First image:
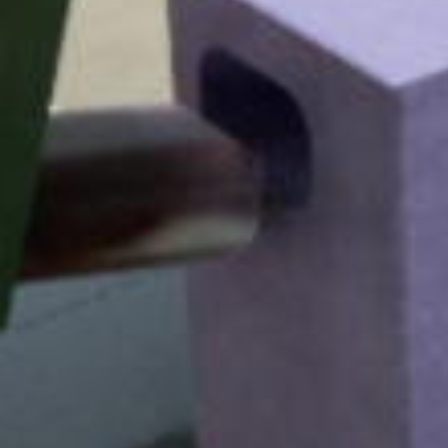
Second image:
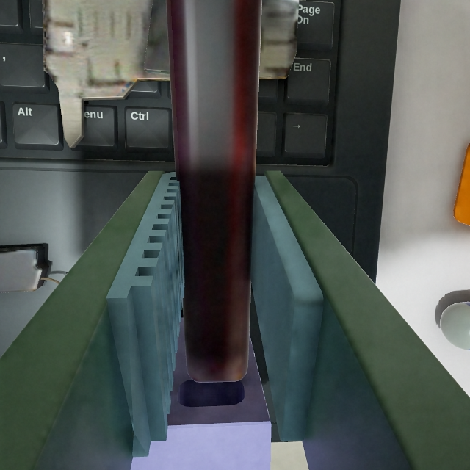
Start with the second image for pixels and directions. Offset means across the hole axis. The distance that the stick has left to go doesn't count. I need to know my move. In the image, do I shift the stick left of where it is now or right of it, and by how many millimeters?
Left of it, 1.8 mm
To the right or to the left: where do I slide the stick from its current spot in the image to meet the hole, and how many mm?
To the left, 1.8 mm
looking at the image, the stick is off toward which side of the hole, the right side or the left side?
the right side
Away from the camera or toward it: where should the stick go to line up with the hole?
Toward it
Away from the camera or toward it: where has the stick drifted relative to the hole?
Away from it
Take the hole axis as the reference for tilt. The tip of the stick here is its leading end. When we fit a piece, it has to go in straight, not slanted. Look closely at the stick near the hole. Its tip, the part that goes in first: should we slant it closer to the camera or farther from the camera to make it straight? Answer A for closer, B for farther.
A
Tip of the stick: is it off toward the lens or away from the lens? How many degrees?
Away from the lens, 15°
